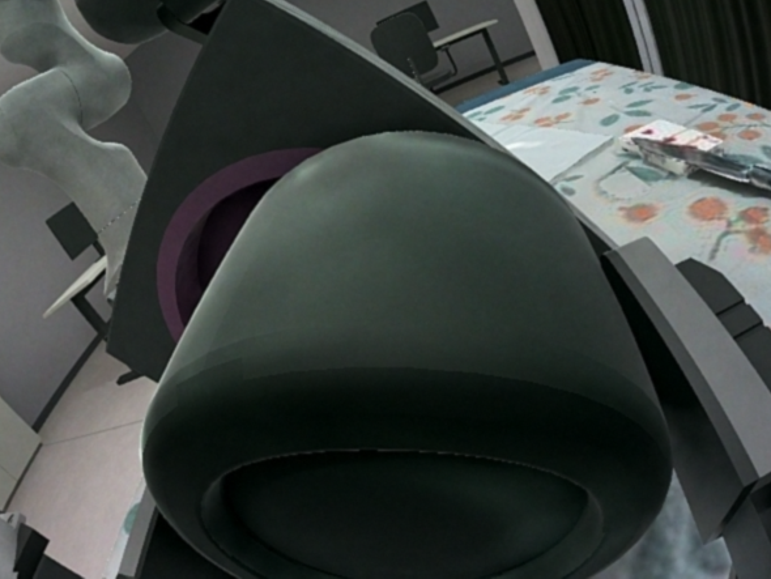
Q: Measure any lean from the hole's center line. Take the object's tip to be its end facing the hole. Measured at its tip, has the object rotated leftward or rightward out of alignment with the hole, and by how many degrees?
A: Rightward, 3.1°
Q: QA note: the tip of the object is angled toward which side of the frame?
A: Right
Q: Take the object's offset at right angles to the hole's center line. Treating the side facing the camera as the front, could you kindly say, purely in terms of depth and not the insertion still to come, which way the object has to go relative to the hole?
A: Toward the back
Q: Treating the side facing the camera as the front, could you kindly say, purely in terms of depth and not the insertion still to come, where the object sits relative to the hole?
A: In front of it
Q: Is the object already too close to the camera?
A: Yes
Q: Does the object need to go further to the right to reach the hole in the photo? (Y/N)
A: N
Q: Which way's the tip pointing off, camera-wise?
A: Away from the camera.
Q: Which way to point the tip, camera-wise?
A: Toward the camera.
